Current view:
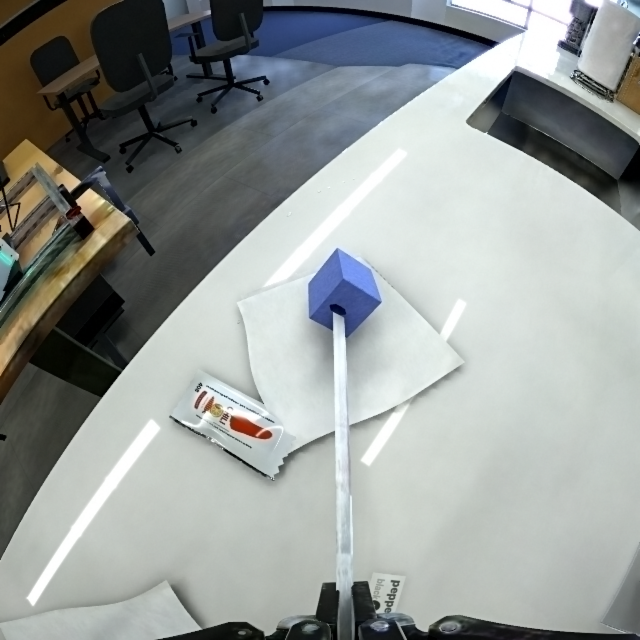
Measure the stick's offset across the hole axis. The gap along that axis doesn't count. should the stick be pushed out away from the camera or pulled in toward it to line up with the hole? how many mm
pulled in toward the camera, 2 mm

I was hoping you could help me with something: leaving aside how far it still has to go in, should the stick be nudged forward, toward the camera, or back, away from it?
forward

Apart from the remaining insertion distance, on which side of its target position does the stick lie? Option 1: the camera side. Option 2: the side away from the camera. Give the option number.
2

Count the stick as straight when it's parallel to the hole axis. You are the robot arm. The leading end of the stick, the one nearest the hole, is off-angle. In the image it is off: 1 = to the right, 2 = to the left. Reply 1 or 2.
1

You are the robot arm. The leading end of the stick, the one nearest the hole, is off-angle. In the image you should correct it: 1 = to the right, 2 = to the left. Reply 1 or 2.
2

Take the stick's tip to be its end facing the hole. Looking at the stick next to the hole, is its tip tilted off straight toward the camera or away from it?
Its tip is tilted off toward the camera.

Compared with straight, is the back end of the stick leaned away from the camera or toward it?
Away from the camera

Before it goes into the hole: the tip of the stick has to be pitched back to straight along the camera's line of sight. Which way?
Away from the lens
